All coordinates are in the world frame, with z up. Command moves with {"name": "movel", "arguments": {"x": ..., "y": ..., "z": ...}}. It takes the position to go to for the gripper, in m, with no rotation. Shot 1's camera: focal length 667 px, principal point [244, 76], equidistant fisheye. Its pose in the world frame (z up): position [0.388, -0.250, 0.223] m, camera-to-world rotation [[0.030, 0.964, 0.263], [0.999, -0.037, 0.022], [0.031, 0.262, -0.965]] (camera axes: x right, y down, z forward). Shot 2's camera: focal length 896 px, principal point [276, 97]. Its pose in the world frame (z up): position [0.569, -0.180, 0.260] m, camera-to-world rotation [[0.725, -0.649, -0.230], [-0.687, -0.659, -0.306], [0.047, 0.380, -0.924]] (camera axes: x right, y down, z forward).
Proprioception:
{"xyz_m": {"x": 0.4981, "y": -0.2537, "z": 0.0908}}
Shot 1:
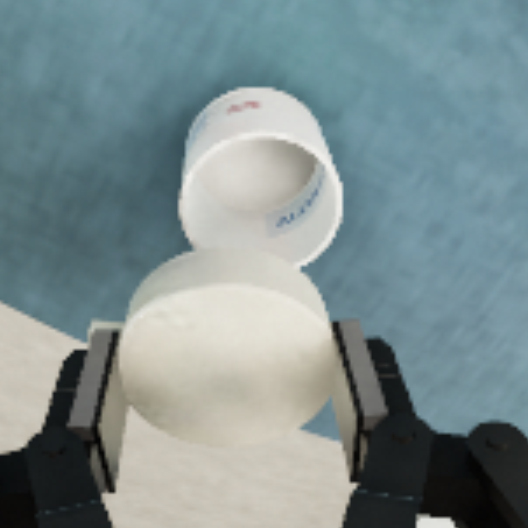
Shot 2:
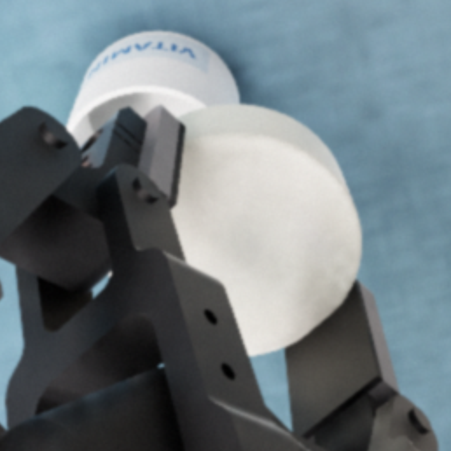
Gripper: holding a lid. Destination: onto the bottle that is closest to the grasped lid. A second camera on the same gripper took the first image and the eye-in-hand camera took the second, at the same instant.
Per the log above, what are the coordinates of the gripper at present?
{"x": 0.4981, "y": -0.2537, "z": 0.0908}

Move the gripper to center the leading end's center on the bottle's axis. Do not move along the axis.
{"name": "movel", "arguments": {"x": 0.4780, "y": -0.2424, "z": 0.0908}}

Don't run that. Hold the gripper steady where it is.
{"name": "movel", "arguments": {"x": 0.4981, "y": -0.2537, "z": 0.0908}}
